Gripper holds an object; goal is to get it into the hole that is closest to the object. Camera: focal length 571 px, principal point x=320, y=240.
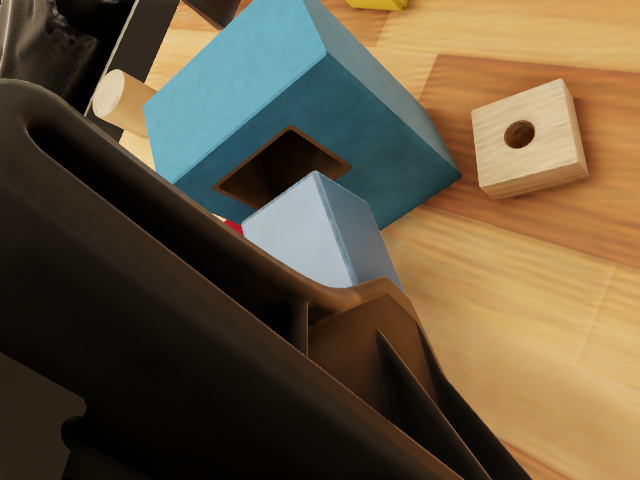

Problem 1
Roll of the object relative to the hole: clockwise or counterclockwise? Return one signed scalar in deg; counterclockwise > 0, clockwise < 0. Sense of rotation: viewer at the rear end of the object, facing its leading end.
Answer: 0

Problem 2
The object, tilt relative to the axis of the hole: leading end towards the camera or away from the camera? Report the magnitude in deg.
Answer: 1° towards

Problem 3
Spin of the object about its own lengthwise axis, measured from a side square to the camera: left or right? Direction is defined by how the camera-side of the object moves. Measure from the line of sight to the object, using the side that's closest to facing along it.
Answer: Left

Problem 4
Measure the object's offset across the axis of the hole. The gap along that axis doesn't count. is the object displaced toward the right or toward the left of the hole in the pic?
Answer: toward the right

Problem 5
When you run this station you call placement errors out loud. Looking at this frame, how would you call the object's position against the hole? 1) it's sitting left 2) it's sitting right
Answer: 2

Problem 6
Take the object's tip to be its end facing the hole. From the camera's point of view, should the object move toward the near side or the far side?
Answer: Toward the near side.

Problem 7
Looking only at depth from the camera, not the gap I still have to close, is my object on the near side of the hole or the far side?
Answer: It's on the far side.

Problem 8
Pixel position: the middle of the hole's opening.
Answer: x=284, y=177

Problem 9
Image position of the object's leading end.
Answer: x=305, y=210

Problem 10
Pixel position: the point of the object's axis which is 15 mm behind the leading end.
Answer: x=320, y=254

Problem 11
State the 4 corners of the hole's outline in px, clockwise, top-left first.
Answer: x=216, y=187, x=289, y=128, x=348, y=167, x=280, y=217

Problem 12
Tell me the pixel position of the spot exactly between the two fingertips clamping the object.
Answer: x=343, y=317

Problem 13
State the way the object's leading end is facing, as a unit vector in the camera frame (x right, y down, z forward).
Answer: [-0.28, -0.82, 0.49]

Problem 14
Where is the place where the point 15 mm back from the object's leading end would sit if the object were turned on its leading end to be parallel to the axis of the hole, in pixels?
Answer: x=321, y=253

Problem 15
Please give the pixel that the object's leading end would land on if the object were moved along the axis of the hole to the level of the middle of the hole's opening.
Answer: x=293, y=178
